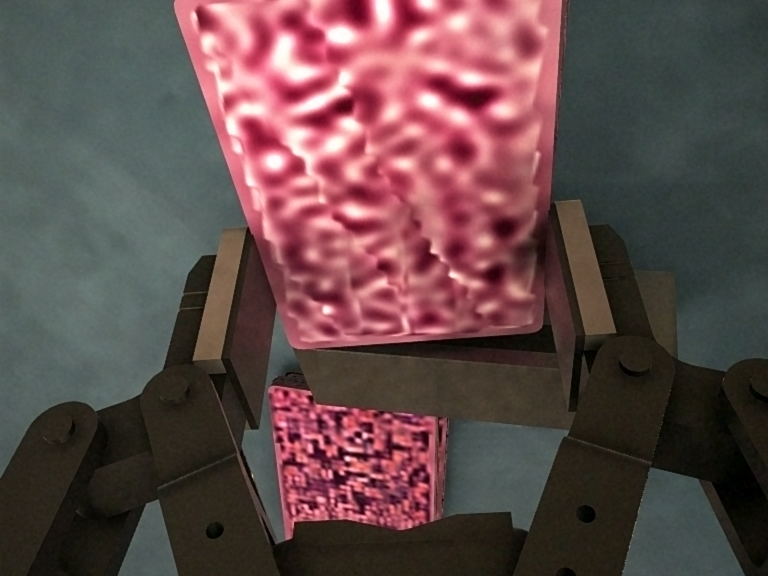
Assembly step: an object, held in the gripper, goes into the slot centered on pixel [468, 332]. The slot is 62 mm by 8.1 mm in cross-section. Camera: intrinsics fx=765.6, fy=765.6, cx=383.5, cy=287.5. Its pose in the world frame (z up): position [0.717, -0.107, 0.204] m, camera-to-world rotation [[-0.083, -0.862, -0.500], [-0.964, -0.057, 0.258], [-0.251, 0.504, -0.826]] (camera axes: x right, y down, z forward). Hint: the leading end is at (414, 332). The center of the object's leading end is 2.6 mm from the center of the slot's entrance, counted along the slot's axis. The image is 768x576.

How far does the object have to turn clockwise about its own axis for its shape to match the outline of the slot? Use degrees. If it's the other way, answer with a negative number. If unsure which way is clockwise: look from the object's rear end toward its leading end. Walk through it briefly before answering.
Across its leading end, its midline runs from (294, 339) to (537, 324)
Matched to the slot, that would run from (299, 320) to (537, 345)
So it's rolled about 12° counterclockwise
Answer: 12
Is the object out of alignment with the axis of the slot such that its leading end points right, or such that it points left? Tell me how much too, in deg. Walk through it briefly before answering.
Leading end at (414, 332)
50 mm back along its center line: (394, 169)
If it were straight, that would be at (379, 172)
The difference has a component of 15.5 px right
At about 5.27 px/mm, that's 15.5 / 5.27 = 2.9 mm
Its rear end leans asin(2.9 / 50) = 3° that way, so its leading end points left
Answer: 3° left
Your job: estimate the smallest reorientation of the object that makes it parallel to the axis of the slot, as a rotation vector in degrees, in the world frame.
[-1, -1, 3]
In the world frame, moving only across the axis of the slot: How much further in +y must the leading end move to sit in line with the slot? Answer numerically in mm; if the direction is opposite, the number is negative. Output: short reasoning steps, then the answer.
Move right ≈ 12.6 mm, along [0.10, -0.96, -0.28]
Move away from the camera ≈ -0.8 mm, along [0.31, 0.30, -0.90]
y: 12.6 × -0.96 + -0.8 × 0.3 = -12.3 mm
Answer: -12.3
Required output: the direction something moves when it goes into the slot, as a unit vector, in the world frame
[-0.95, 0.00, -0.33]
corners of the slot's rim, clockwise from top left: (348, 311), (603, 328), (602, 357), (341, 337)
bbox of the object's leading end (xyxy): [293, 316, 536, 349]
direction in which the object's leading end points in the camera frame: [0.10, 0.66, 0.74]
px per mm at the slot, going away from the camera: 3.3
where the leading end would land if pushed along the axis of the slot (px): (415, 339)
